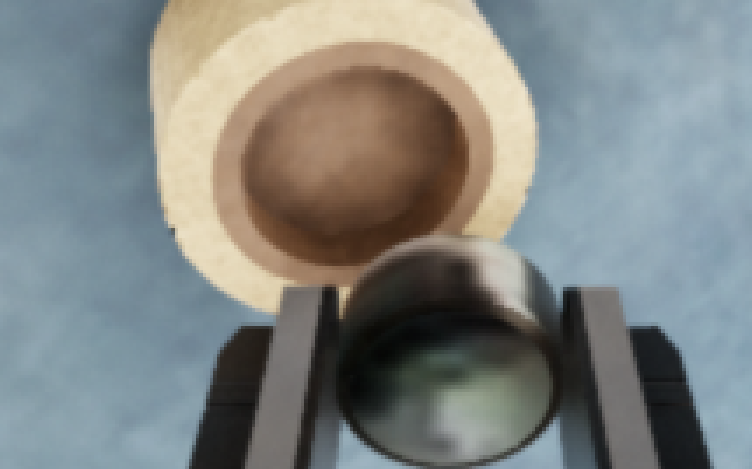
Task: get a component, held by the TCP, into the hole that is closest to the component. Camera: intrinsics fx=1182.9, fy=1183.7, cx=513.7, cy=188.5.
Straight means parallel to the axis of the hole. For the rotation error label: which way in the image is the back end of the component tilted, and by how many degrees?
Left, 12.2°

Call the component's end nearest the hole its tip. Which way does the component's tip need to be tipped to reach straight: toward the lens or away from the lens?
Toward the lens, by 3.2°.

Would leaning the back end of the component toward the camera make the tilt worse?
Yes

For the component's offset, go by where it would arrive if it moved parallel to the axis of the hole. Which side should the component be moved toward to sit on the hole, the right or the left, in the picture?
left

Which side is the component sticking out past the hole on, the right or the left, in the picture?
right

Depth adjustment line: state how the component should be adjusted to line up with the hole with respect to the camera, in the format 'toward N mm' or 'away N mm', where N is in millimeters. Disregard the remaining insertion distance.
toward 18 mm
